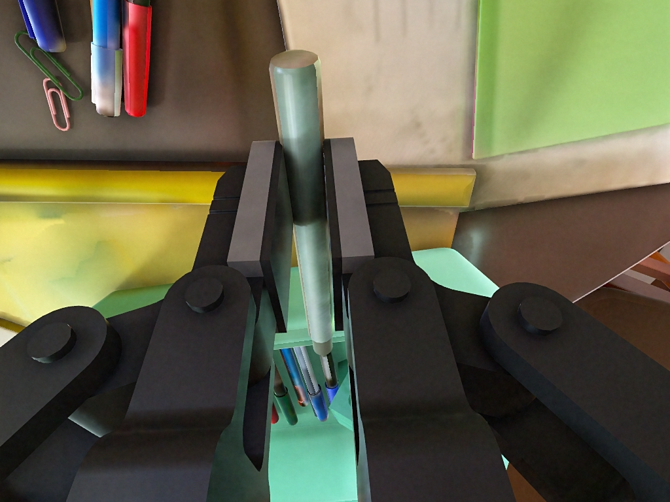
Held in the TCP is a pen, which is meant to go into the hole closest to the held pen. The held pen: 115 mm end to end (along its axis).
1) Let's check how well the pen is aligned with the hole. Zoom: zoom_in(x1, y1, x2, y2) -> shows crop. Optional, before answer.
zoom_in(240, 280, 400, 440)
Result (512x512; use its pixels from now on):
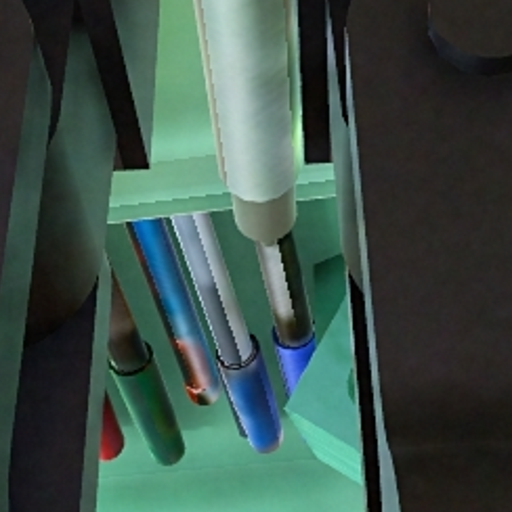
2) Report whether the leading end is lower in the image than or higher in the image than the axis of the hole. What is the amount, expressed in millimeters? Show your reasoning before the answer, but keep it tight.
Leading end at [268, 242], hole at [374, 383]
Gap along the axis ≈ 86.8 mm
Pushed straight in, it lands at [348, 404]
Its miss has a component of 20.1 px toward the bottom of the picture
Scale that way ≈ 5.64 px/mm
Offset = 20.1 / 5.64 = 3.6 mm
Answer: lower, 3.6 mm
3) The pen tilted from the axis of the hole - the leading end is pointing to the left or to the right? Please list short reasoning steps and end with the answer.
Leading end at [268, 242]
30 mm back along its center line: [255, 111]
If it were straight, that would be at [220, 145]
The difference has a component of 32.9 px to the right
At about 9.16 px/mm, that's 32.9 / 9.16 = 3.6 mm
Its rear end leans asin(3.6 / 30) = 7° that way, so its leading end points to the left
Answer: left
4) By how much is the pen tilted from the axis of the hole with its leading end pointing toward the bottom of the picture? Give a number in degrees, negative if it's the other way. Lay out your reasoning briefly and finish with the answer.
Leading end at [268, 242]
30 mm back along its center line: [255, 111]
If it were straight, that would be at [220, 145]
The difference has a component of 33.4 px toward the top of the picture
At about 8.55 px/mm, that's 33.4 / 8.55 = 3.9 mm
Its rear end leans asin(3.9 / 30) = 7° that way, so its leading end points toward the bottom of the picture
Answer: 7
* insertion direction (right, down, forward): [0.15, 0.57, 0.81]
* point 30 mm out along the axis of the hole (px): [356, 338]
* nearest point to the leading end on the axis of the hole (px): [307, 213]
